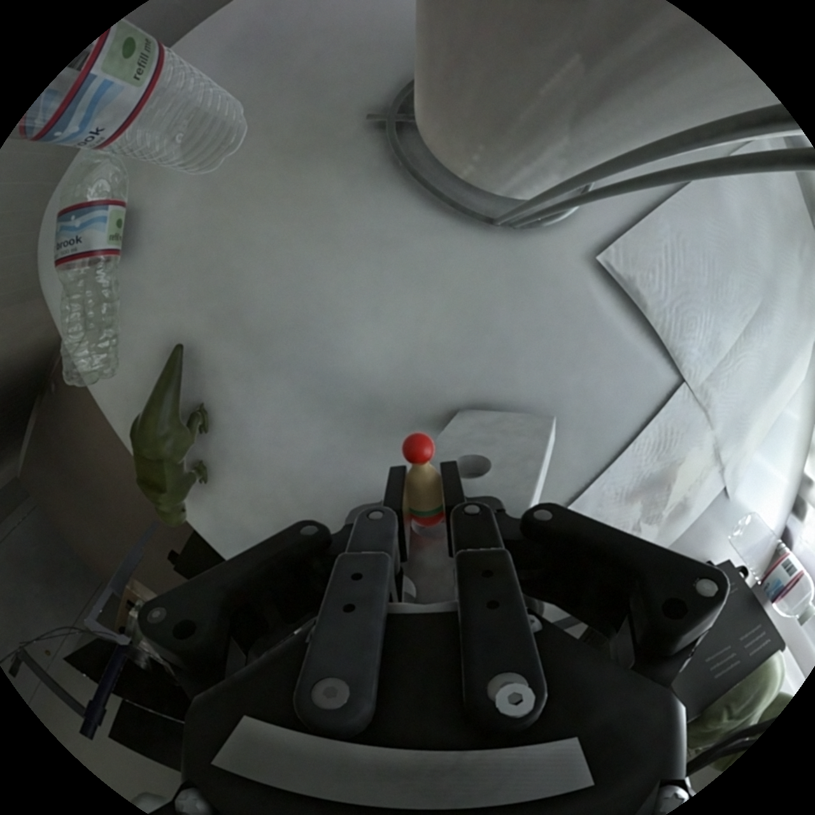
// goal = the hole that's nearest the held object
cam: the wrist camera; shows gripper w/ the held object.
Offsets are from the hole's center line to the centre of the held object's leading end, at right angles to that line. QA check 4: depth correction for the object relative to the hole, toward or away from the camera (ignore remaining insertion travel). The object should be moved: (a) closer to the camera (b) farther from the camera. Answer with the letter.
a

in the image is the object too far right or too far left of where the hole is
too far left
